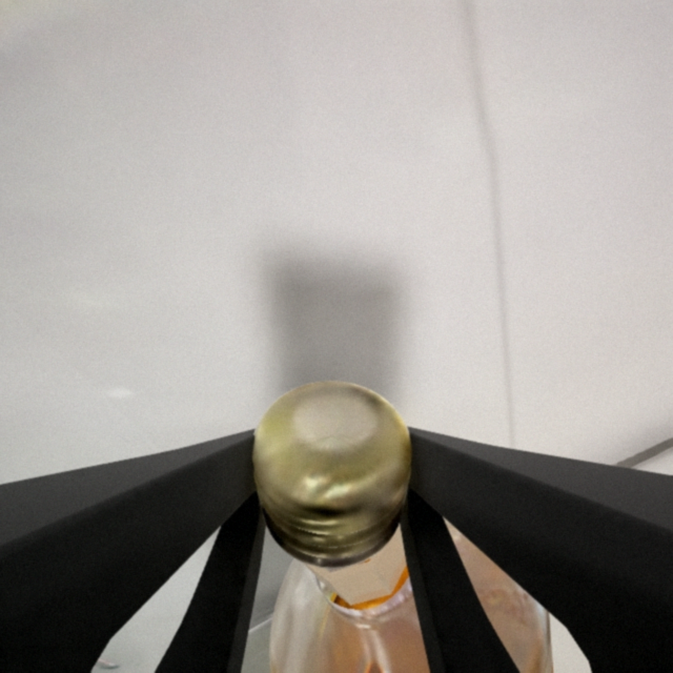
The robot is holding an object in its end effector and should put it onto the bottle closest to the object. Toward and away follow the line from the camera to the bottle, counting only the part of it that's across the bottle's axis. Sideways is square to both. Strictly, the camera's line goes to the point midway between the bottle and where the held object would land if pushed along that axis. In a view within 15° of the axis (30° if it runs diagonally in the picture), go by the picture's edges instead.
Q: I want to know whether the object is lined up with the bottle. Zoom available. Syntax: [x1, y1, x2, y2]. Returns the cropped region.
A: [180, 390, 450, 660]
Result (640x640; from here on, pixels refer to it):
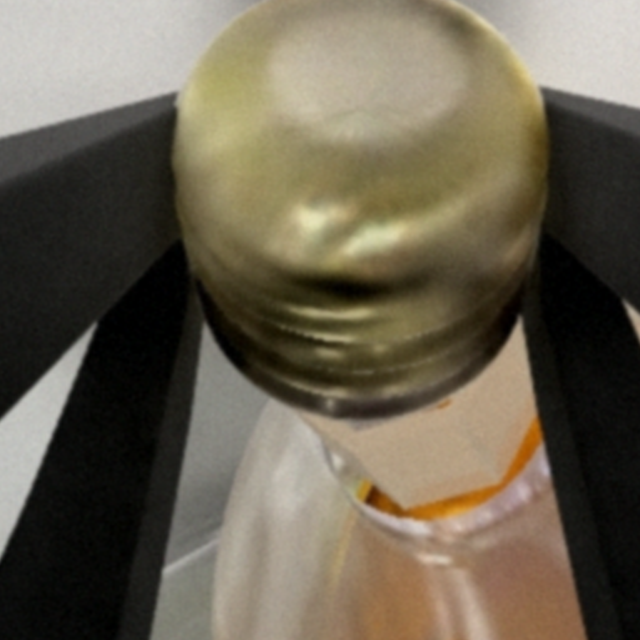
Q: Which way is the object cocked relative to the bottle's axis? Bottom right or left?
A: left
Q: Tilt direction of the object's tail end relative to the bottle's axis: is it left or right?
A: right
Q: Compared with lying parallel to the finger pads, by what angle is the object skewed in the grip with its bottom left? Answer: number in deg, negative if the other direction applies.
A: +1.1
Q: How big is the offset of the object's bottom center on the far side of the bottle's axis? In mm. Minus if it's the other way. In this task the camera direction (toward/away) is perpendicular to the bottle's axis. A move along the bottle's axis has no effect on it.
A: +2
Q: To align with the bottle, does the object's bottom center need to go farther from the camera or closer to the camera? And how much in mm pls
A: 2 mm closer
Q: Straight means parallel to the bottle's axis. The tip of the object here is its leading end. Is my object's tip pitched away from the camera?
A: Yes.
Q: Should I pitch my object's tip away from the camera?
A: No.
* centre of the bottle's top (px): (386, 305)
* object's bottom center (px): (361, 238)
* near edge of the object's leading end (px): (454, 396)
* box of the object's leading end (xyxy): [192, 99, 529, 421]
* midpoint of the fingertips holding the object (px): (360, 154)
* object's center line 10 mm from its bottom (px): (364, 175)
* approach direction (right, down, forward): [0.31, 0.73, 0.60]
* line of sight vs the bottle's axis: 30.4°
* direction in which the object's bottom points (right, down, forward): [-0.03, 0.76, 0.65]
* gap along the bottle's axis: 8 mm
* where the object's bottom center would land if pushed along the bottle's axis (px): (388, 280)
